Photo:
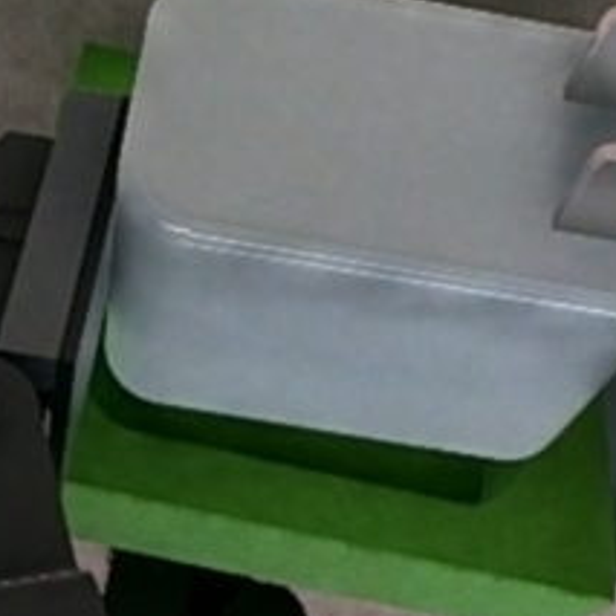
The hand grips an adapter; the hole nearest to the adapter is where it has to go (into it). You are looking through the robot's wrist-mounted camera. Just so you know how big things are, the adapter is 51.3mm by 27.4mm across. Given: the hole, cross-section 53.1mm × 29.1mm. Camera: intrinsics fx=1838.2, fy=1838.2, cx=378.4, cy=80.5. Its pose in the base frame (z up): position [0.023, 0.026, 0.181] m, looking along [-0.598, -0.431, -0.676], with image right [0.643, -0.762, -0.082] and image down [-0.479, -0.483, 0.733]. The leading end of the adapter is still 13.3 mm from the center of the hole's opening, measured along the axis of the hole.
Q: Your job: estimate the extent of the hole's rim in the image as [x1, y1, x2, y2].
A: [73, 185, 547, 516]
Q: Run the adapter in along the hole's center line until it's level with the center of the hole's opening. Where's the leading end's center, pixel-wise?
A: (320, 349)
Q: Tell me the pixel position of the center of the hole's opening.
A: (320, 348)
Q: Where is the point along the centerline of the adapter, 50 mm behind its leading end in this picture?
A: (422, 139)
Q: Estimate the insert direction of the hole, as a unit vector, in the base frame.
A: [-0.87, -0.41, -0.29]
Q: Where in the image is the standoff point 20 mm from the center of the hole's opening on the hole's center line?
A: (356, 298)
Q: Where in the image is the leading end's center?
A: (343, 317)
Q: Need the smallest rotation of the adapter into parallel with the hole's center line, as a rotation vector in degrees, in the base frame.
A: [1, 0, -4]
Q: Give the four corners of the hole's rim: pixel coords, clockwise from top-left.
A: (129, 185), (547, 285), (517, 516), (73, 417)
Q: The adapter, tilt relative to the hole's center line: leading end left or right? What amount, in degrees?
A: Right, 4 degrees
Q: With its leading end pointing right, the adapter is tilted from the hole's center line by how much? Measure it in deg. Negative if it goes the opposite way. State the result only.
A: 4
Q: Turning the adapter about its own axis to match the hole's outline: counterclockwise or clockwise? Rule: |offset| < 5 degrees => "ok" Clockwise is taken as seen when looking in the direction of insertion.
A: ok
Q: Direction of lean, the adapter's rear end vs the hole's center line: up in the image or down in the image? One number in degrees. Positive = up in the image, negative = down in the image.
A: 1
